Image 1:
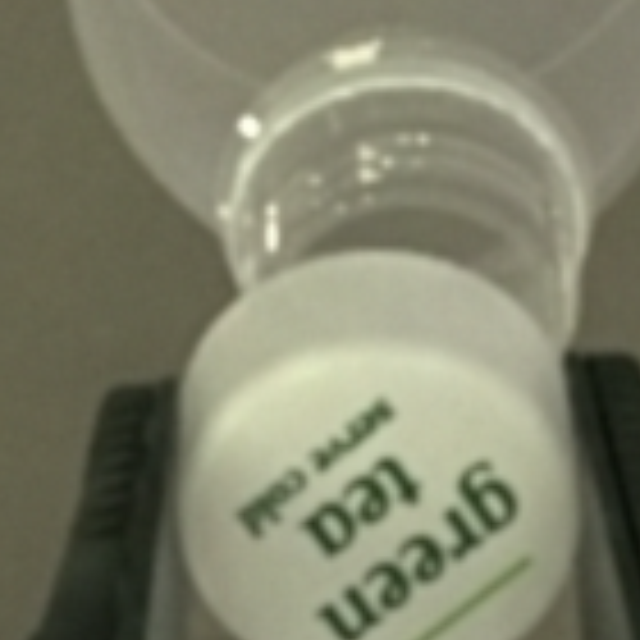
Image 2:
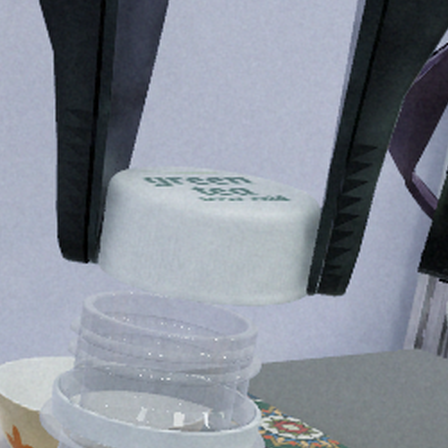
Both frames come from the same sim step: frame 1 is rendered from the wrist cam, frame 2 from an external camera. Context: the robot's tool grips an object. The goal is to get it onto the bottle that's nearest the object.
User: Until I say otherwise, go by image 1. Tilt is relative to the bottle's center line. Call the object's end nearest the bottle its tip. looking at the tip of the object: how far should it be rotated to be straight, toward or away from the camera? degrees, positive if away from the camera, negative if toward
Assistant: -3.8°

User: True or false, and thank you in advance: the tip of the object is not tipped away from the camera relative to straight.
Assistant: False

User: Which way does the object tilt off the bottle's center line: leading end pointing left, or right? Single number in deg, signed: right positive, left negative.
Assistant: -1.0

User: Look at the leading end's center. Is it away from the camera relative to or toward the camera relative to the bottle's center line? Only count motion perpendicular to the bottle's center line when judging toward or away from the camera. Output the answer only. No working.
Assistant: away

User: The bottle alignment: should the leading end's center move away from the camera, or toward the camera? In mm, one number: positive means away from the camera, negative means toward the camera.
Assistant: -5.0

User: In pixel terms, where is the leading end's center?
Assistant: x=374, y=423

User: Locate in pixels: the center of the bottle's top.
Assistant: x=411, y=325

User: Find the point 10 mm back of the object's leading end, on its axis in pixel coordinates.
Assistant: x=379, y=504

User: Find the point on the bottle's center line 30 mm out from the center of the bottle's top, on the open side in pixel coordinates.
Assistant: x=427, y=600

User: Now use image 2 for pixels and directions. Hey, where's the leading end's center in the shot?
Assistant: x=203, y=273

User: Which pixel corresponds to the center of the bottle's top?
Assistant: x=170, y=313

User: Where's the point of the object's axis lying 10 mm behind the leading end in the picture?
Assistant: x=213, y=204

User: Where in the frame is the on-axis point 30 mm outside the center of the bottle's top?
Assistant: x=205, y=96

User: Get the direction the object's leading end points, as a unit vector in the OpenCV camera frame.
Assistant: [-0.11, 0.93, 0.34]

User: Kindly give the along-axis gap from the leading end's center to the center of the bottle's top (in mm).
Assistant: 5.3 mm

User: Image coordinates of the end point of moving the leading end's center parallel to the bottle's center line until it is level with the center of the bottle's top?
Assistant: x=197, y=310

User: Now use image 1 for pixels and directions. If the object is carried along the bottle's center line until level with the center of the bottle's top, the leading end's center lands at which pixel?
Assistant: x=372, y=379

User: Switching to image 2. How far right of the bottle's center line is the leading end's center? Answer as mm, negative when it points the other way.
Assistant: 3.6

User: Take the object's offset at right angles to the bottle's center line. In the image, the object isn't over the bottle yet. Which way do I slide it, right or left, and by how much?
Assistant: Left, 3.6 mm
